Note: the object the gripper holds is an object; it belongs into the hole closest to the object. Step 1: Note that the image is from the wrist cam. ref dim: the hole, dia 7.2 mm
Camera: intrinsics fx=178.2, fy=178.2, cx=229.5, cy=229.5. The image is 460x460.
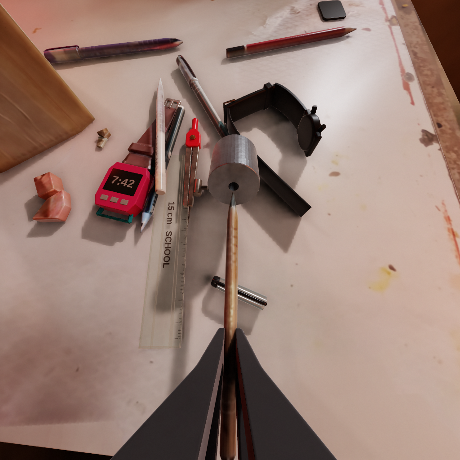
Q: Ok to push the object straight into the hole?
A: No. Swing the object's tail end 19° toward the viewer, pivoting on its leading end. Move the object 2.9 mm toward the viewer. Then slide it straight in.
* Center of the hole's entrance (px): (233, 186)
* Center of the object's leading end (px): (233, 192)
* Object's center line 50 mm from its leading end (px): (231, 265)
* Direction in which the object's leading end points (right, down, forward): [0.03, -0.95, 0.32]
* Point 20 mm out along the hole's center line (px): (232, 207)
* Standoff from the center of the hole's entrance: 2.8 mm
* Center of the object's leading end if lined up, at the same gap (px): (233, 189)
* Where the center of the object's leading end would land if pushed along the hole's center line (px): (233, 189)
